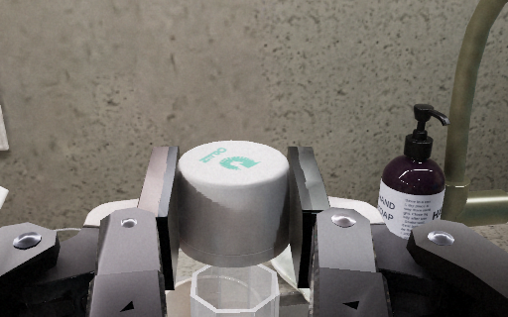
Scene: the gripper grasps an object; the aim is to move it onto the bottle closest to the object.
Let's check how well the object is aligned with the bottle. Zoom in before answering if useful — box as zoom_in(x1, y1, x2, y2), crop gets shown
zoom_in(120, 107, 330, 317)
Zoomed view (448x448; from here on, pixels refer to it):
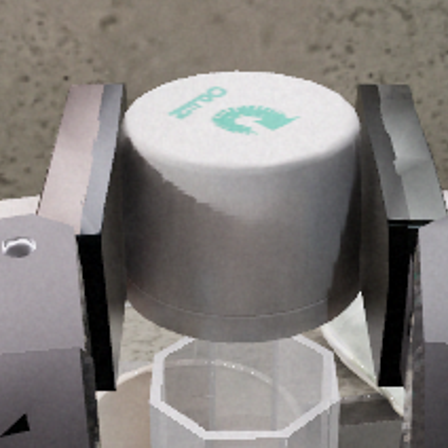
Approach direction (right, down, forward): [-0.01, 0.91, 0.40]
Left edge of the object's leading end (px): (119, 272)
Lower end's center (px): (241, 271)
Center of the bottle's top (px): (244, 377)
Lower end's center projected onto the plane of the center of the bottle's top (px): (242, 365)
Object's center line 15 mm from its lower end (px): (241, 172)
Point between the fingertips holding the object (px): (241, 147)
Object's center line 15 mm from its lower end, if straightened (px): (241, 171)
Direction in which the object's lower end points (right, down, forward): [-0.01, 0.91, 0.42]

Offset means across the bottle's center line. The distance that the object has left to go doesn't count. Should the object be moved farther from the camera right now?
No

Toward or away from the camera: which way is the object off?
Away from the camera
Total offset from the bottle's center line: 2.5 mm
